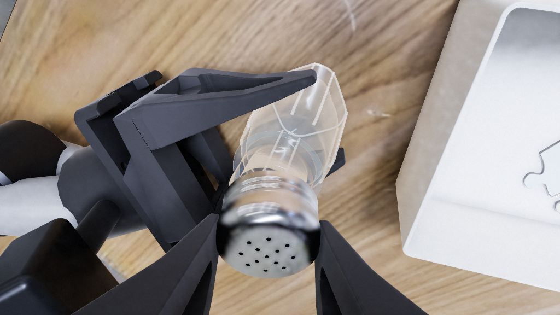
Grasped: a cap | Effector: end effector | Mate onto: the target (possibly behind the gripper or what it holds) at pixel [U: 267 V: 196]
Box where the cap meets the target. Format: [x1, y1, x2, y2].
[170, 120, 330, 280]
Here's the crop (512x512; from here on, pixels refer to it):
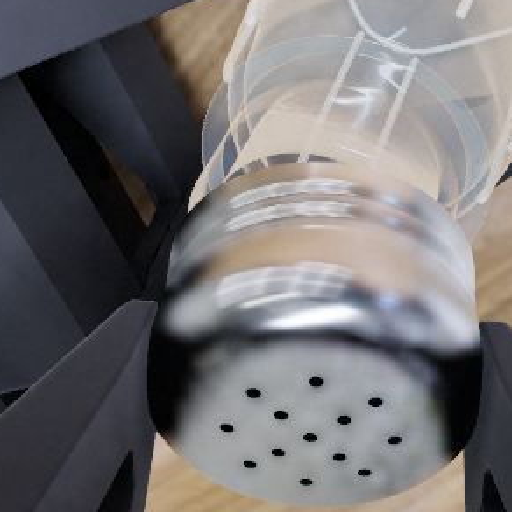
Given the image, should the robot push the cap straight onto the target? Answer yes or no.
No. Swing the cap's back end 13° left and 4° towards the camera, pivoting on its leading end. Move the cap 2.3 mm left and 0.9 mm away from the camera. Then slide it straight on.
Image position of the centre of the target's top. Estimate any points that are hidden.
(311, 245)
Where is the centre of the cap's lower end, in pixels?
(322, 274)
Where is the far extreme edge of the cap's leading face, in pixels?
(281, 365)
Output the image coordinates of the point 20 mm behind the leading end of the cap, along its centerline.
(312, 426)
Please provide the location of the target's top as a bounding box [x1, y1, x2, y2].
[189, 132, 440, 345]
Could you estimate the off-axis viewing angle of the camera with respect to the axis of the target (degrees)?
40°
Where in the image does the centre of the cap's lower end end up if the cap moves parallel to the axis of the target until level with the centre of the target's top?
(333, 247)
